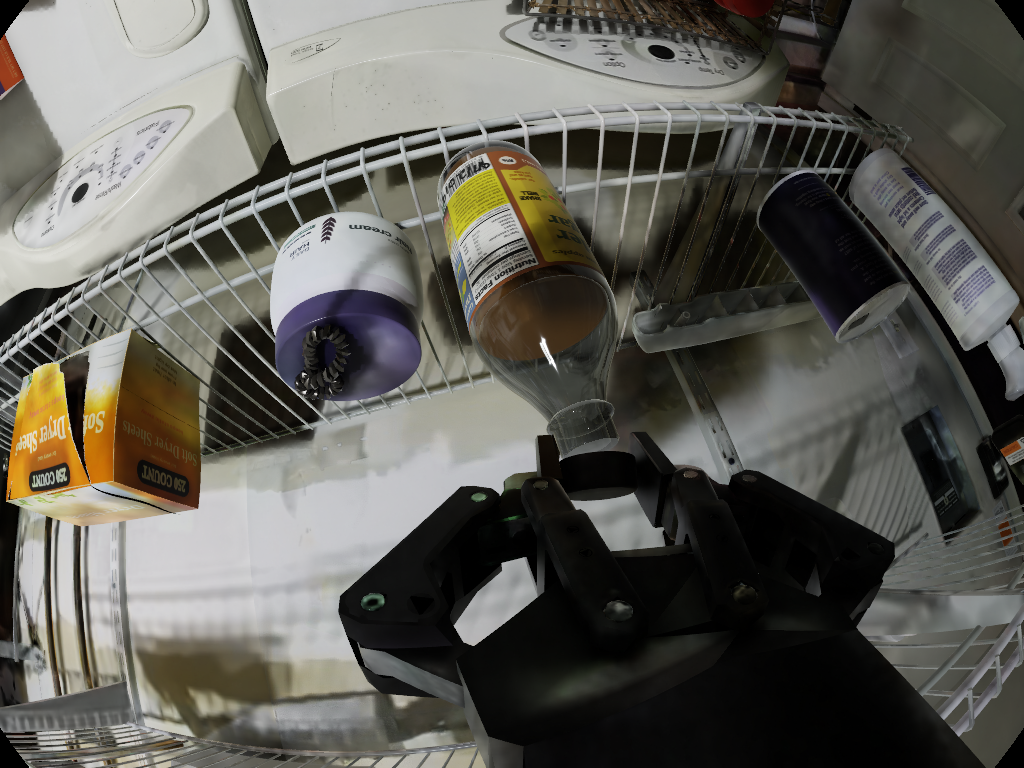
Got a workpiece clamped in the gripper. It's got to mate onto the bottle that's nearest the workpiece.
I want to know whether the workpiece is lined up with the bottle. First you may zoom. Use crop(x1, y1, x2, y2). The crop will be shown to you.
crop(530, 390, 650, 510)
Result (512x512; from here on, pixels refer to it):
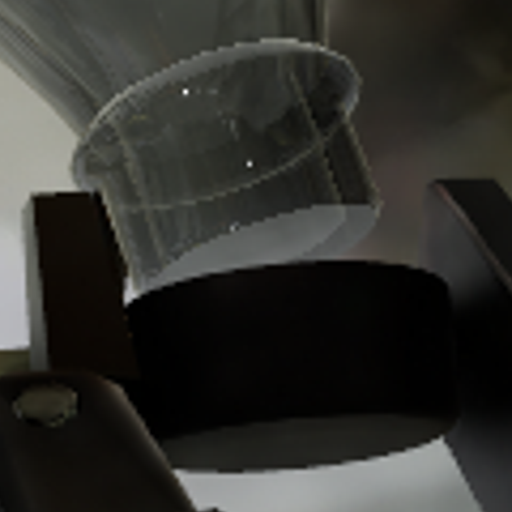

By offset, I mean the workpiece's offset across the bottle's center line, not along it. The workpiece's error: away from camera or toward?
Toward the camera.

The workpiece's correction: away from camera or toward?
Away from the camera.

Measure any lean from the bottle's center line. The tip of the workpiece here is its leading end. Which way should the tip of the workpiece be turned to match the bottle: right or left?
Left

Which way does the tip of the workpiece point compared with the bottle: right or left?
Right

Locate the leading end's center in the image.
(282, 306)

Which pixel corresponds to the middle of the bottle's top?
(260, 259)

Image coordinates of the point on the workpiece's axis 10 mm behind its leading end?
(290, 415)

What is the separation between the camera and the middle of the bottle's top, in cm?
17.1 cm

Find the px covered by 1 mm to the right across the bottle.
10.7

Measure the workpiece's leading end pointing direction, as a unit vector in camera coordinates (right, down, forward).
[-0.02, -0.91, 0.42]

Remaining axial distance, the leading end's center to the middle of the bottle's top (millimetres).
6 mm

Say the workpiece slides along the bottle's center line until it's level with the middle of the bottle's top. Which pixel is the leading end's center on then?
(260, 240)
